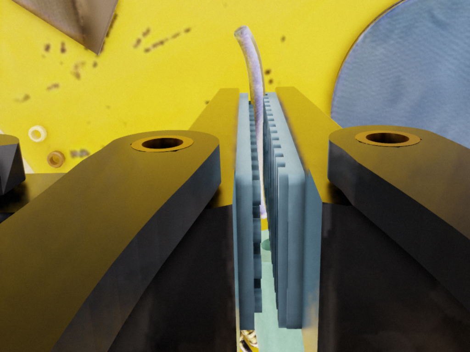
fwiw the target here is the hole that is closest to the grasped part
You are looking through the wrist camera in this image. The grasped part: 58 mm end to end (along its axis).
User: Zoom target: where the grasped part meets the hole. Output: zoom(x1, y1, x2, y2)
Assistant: zoom(150, 90, 340, 280)
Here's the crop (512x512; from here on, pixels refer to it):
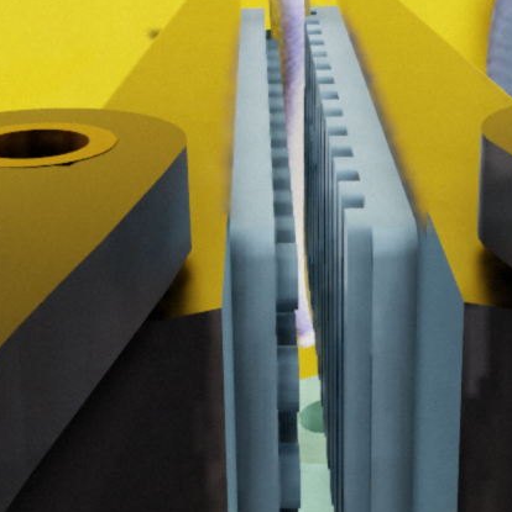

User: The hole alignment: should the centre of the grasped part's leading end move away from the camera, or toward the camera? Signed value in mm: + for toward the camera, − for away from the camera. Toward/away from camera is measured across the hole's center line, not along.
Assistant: 0

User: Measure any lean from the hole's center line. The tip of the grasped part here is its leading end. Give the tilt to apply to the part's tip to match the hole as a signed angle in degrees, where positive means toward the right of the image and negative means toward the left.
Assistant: +4°

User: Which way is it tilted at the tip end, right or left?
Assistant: left

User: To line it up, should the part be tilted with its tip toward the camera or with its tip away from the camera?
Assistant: Tilt it 26° with its tip toward the camera.
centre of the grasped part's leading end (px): (304, 339)
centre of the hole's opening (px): (340, 413)
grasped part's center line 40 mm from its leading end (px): (285, 28)
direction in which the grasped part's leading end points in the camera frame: [0.08, 0.70, 0.71]
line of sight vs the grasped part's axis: 40°

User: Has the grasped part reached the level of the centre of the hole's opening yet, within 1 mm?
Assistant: no
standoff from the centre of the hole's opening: 9 mm
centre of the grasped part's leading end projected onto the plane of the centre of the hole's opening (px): (317, 417)
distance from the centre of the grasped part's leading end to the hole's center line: 3 mm
